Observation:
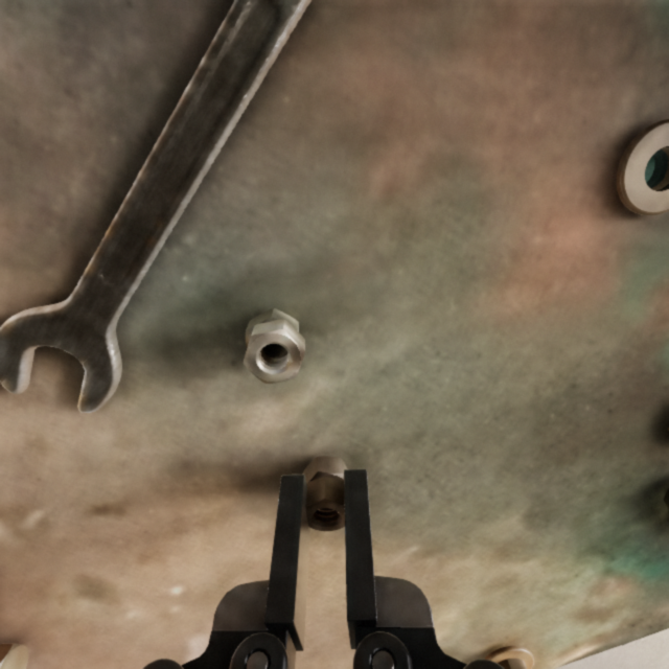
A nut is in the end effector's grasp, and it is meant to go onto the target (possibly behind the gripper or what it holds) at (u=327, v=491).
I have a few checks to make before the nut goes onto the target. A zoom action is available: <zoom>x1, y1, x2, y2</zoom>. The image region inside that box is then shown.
<zoom>260, 430, 380, 550</zoom>
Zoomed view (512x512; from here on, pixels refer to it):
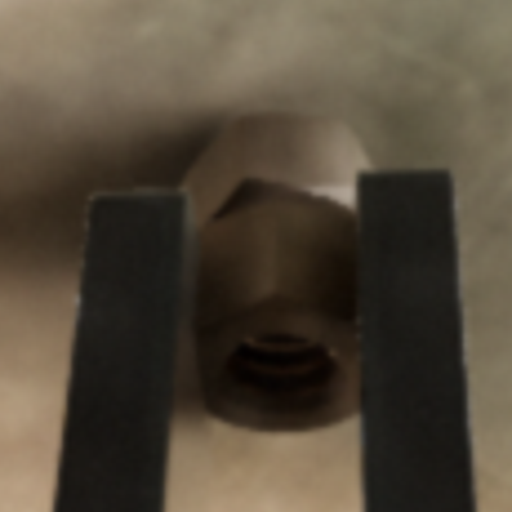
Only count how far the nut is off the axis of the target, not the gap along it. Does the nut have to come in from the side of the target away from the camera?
No
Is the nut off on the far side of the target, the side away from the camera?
No
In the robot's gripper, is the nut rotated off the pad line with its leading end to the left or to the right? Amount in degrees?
0°
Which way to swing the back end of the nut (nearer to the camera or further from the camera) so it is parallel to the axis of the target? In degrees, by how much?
nearer, 11°
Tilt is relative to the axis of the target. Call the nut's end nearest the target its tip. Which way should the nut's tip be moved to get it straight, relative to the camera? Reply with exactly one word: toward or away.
away
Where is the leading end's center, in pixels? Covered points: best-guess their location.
[283, 265]
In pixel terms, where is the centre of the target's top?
[286, 264]
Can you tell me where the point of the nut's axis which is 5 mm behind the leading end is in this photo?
[282, 326]
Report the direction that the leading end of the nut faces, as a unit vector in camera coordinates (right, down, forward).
[0.00, -0.54, 0.84]
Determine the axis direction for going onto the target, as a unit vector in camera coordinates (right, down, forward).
[-0.06, -0.37, 0.93]
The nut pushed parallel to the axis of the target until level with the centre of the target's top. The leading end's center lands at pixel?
[281, 229]
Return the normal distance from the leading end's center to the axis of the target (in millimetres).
3 mm
